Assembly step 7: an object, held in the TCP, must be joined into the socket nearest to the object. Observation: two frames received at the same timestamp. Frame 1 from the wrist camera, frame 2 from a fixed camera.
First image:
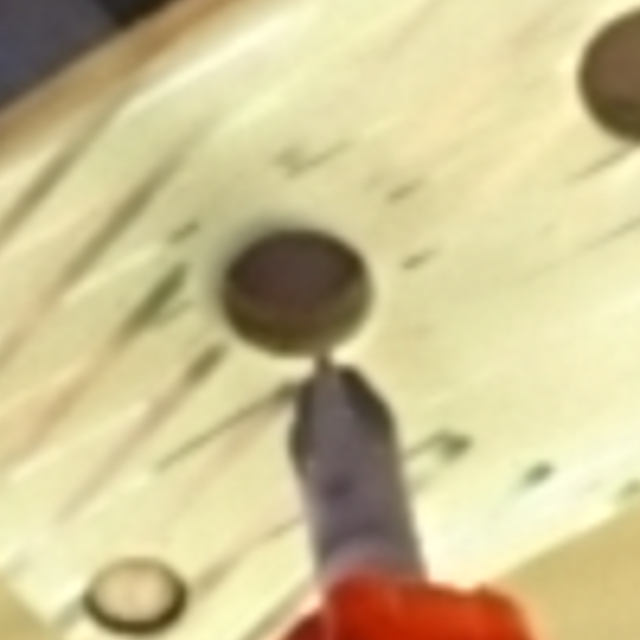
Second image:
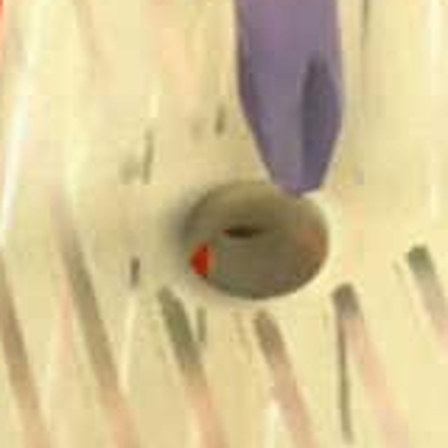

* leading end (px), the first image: [329, 375]
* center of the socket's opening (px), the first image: [298, 295]
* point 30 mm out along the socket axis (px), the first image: [321, 481]
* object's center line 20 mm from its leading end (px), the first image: [351, 479]
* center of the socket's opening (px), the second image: [257, 236]
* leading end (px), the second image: [298, 183]
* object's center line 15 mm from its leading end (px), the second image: [290, 81]
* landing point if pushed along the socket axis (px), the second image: [293, 235]
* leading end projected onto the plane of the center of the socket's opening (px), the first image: [322, 320]
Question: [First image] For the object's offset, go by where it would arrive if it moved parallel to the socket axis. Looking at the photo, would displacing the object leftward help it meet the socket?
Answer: Yes
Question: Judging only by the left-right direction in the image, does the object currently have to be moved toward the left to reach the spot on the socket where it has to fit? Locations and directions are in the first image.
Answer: Yes
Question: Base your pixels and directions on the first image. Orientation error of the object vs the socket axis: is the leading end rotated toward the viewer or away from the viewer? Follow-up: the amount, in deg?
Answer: 7° away
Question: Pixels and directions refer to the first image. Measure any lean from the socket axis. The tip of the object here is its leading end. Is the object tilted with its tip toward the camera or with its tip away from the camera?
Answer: It's tilted 7° with its tip away from the camera.
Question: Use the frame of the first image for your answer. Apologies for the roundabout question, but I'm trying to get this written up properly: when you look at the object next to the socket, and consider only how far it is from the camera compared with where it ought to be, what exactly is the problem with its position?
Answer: It's too far from the camera
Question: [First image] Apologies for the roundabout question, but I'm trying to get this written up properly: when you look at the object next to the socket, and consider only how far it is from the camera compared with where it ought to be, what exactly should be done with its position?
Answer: Move it closer to the camera
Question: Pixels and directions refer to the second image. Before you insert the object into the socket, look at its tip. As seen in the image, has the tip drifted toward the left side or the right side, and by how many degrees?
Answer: The right side, 6 degrees
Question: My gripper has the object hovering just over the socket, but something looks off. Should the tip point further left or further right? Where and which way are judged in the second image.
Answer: Further left.
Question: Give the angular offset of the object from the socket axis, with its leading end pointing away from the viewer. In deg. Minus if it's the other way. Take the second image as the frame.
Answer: -5
